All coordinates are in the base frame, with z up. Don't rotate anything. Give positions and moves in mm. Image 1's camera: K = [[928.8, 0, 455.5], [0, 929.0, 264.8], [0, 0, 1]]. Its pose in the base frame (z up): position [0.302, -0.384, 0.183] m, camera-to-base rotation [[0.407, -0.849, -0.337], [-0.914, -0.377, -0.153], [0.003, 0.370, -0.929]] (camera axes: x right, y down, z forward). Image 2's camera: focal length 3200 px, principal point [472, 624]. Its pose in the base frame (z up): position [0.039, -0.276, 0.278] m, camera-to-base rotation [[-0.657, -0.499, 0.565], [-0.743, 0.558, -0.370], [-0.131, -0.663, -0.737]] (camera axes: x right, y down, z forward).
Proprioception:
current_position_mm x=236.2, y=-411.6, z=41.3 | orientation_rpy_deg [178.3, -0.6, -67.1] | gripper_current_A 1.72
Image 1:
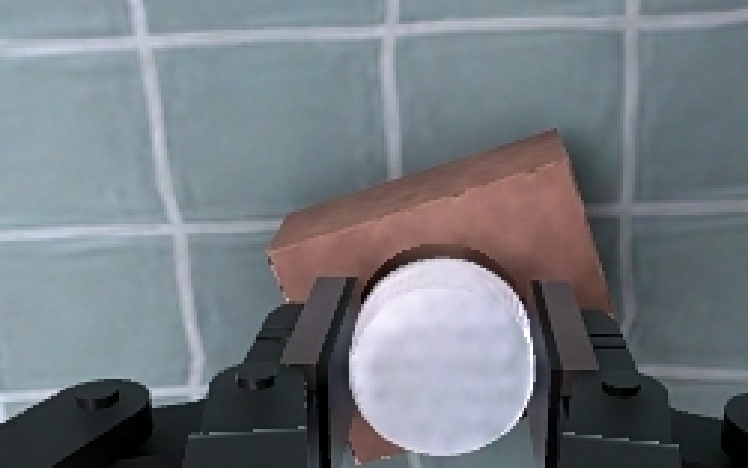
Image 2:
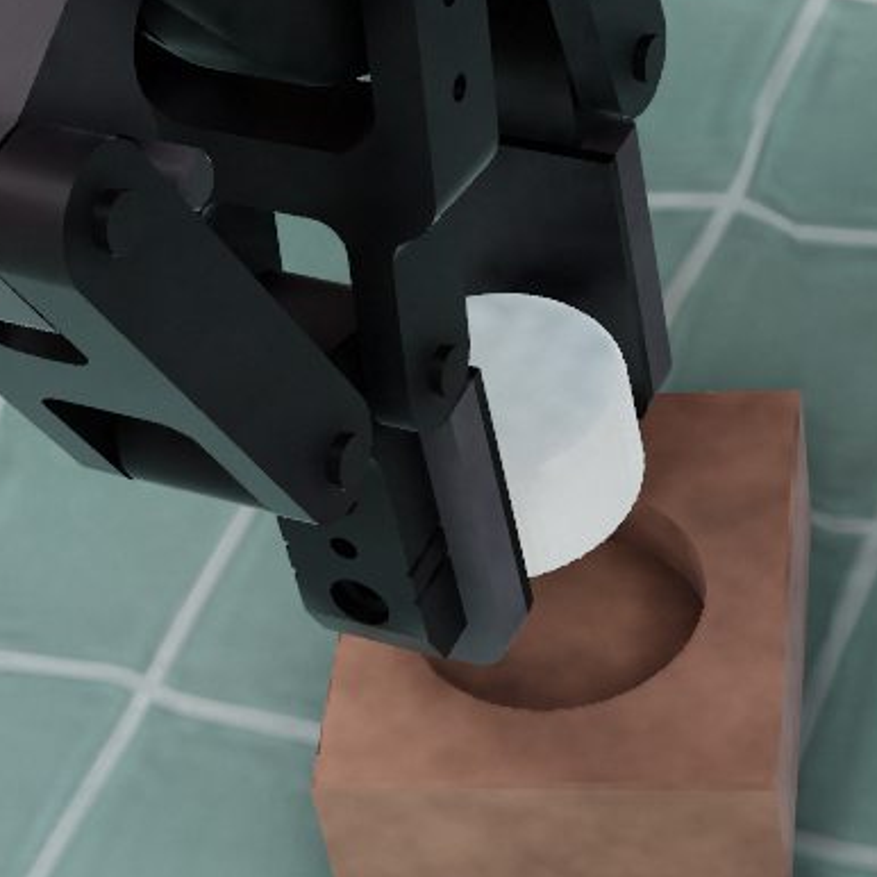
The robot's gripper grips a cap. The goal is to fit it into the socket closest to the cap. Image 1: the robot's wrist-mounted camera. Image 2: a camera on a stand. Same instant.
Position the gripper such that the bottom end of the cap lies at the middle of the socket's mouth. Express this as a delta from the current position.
x=-4.3, y=-1.5, z=-16.4
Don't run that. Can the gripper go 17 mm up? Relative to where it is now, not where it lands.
x=0.0, y=0.0, z=17.0
